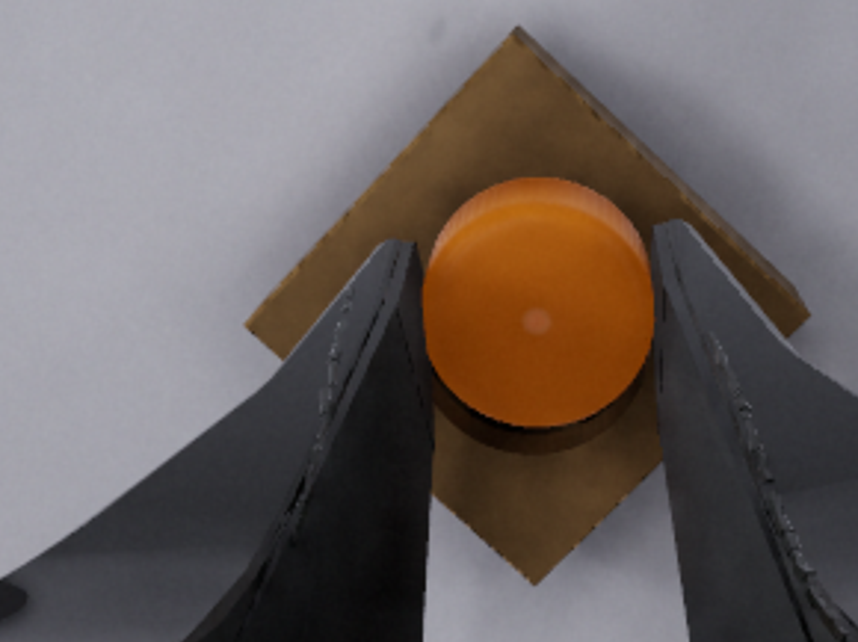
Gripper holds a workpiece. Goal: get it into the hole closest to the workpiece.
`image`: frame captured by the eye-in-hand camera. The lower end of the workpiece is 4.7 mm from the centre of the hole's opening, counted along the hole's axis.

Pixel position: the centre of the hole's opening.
(532, 342)
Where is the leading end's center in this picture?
(538, 286)
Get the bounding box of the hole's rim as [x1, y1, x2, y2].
[414, 226, 650, 454]
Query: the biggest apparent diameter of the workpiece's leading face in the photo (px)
224 px
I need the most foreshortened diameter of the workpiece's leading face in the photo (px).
214 px
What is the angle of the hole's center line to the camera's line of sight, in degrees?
14.4 deg
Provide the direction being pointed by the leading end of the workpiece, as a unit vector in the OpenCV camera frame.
[0.05, -0.28, 0.96]
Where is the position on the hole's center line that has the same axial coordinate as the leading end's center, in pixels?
(530, 354)
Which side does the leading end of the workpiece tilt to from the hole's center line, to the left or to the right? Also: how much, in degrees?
left, 0.2 deg
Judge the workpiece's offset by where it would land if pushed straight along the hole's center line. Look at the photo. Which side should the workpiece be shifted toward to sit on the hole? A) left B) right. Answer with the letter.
A
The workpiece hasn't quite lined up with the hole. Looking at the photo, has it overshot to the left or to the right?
It has overshot to the right.
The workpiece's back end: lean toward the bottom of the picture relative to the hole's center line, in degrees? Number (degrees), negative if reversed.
+3.9
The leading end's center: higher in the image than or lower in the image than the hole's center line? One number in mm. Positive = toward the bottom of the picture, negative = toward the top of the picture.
-6.6
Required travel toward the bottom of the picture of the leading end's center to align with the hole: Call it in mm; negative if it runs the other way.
+6.6
